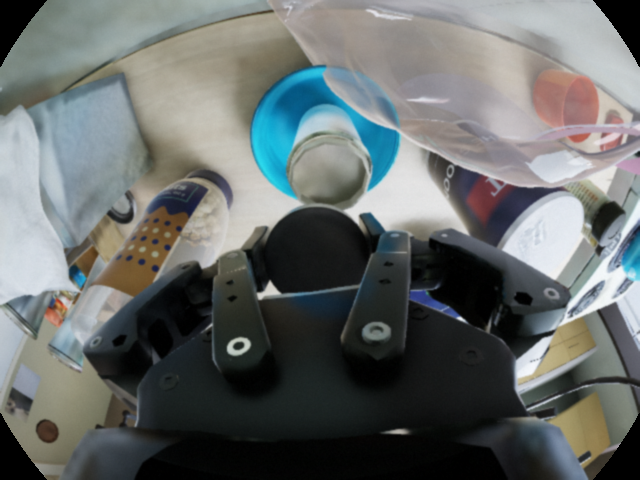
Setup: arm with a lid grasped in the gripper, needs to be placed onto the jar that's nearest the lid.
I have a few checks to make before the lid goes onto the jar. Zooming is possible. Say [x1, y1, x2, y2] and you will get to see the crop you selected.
[190, 90, 440, 340]
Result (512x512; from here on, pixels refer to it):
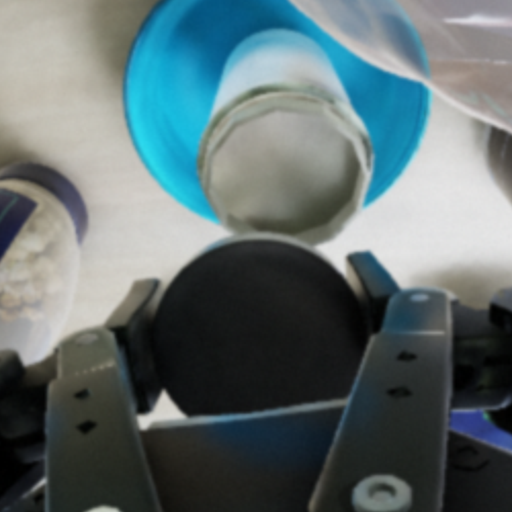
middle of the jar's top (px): x=286, y=184
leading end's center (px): x=259, y=332
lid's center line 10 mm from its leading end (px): x=259, y=345
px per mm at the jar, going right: 3.8
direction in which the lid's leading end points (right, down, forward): [0.00, -0.26, 0.97]
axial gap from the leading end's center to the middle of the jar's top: 28.7 mm
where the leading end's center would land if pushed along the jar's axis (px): x=260, y=263
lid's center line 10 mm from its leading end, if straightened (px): x=259, y=362

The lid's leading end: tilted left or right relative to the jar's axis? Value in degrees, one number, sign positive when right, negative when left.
-1

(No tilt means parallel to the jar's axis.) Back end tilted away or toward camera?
toward

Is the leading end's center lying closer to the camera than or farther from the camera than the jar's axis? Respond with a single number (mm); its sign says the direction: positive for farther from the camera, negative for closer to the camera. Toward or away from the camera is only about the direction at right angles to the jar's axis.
25.7

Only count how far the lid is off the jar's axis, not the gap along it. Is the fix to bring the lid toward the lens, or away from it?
Toward the lens, 25.7 mm.
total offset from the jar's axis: 26.9 mm
